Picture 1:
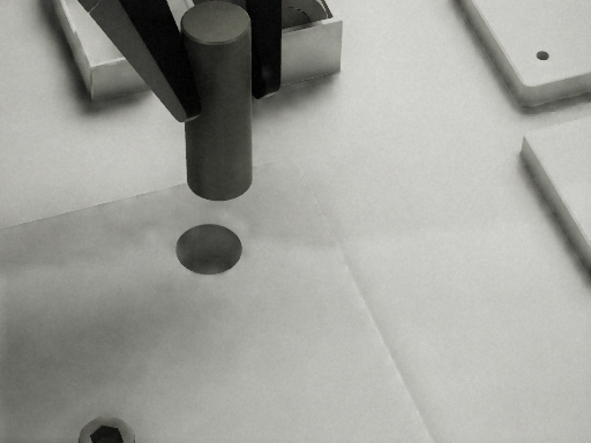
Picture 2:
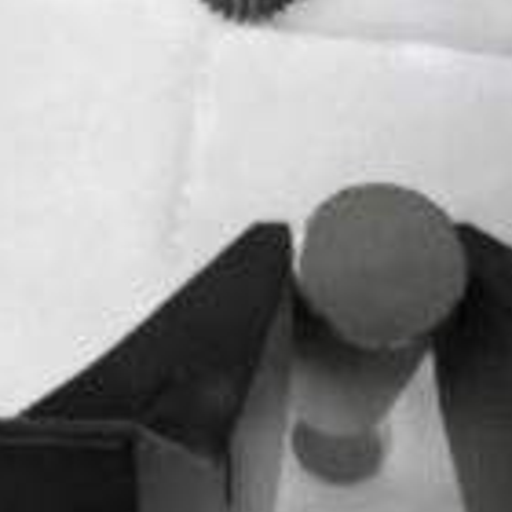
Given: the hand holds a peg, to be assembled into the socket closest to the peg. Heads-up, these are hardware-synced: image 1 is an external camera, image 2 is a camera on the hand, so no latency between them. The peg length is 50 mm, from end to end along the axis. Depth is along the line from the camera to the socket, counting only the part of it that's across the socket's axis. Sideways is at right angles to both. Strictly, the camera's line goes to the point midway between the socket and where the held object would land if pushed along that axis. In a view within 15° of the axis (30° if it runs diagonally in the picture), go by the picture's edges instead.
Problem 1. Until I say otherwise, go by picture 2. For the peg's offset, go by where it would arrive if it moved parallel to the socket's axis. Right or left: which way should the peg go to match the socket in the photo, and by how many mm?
Right, 2.9 mm

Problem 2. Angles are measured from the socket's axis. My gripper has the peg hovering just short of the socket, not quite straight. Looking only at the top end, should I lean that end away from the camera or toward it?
Away from the camera.

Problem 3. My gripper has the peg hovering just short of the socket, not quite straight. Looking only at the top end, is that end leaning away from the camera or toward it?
Toward the camera.
